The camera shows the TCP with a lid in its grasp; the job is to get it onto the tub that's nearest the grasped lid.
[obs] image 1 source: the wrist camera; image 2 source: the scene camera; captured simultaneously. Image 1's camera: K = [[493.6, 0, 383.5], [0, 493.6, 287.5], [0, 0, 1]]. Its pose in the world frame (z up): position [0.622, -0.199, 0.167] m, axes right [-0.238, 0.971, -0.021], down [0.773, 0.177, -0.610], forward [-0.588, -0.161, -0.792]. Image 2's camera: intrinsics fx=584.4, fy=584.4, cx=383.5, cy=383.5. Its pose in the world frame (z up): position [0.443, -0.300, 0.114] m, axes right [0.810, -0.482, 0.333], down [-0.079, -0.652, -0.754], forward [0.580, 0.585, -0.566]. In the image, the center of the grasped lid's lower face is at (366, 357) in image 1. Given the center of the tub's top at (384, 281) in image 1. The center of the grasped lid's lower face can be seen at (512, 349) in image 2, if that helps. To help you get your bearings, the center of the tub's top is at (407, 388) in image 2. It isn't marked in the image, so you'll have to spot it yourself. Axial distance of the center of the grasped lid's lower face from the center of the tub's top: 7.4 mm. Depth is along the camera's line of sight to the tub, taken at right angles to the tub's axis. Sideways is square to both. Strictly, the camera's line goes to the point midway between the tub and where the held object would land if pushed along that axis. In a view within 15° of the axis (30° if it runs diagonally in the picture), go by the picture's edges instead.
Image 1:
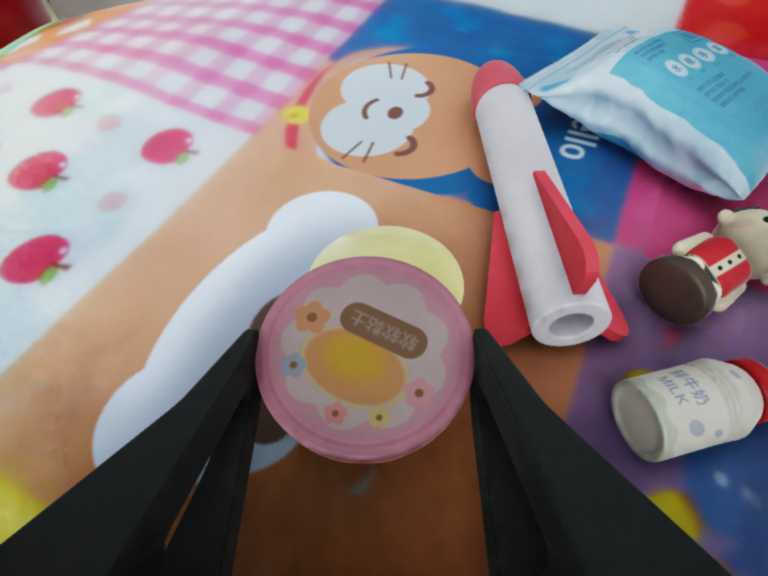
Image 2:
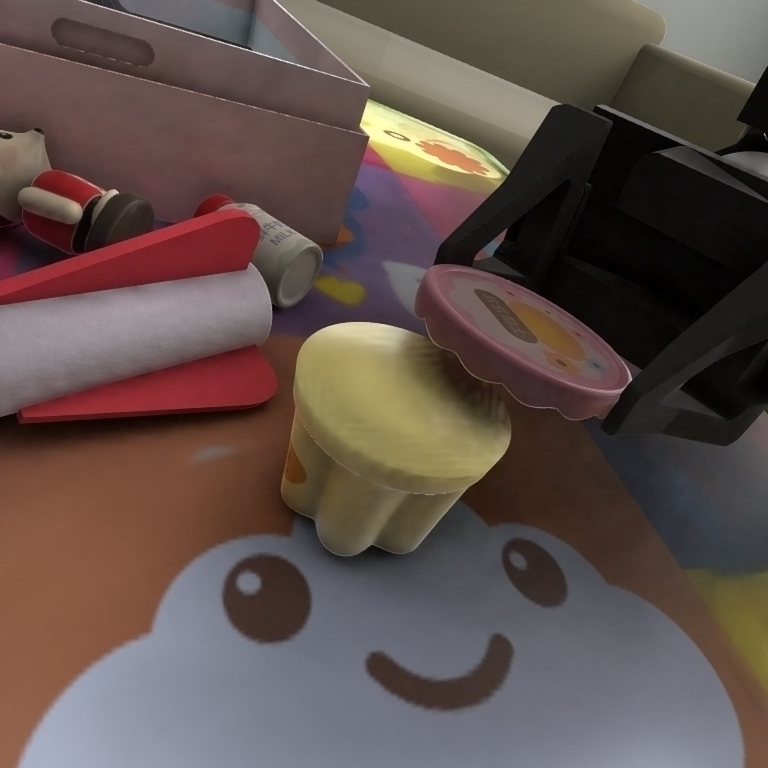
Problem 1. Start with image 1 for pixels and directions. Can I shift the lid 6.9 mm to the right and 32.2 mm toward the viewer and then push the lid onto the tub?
No. That move goes the wrong way. Swing the lid's upper end 7° away from the viewer, pivoting on its bottom. Move the lid 6.9 mm to the right and 32.2 mm away from the viewer. Then slide it straight on.
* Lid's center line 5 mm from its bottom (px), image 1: (365, 350)
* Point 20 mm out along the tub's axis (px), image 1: (383, 240)
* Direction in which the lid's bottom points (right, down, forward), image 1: [0.01, 0.51, 0.86]
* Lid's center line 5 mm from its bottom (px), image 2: (522, 333)
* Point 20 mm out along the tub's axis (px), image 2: (441, 317)
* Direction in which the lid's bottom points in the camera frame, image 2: [-0.40, 0.78, 0.48]
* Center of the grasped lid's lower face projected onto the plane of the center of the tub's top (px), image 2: (500, 371)
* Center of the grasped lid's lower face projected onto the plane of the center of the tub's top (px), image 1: (367, 370)
